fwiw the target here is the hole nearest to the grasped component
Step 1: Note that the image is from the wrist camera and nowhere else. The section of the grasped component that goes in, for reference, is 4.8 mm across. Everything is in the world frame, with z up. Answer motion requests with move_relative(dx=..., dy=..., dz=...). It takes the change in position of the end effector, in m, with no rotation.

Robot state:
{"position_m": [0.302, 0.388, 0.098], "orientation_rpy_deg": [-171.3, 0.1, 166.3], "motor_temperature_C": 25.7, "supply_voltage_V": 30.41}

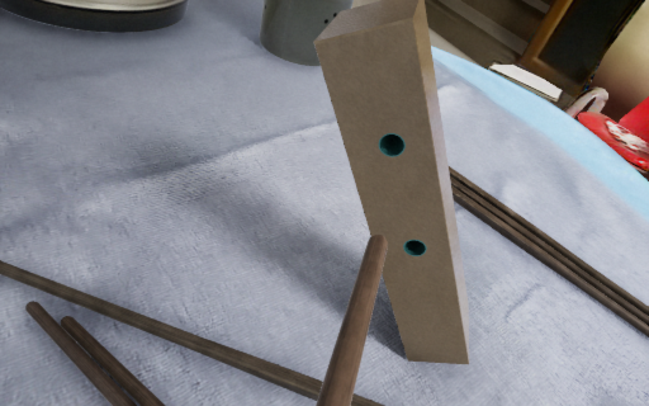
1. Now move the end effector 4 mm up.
move_relative(dx=0.000, dy=0.000, dz=0.004)
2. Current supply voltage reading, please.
30.41 V
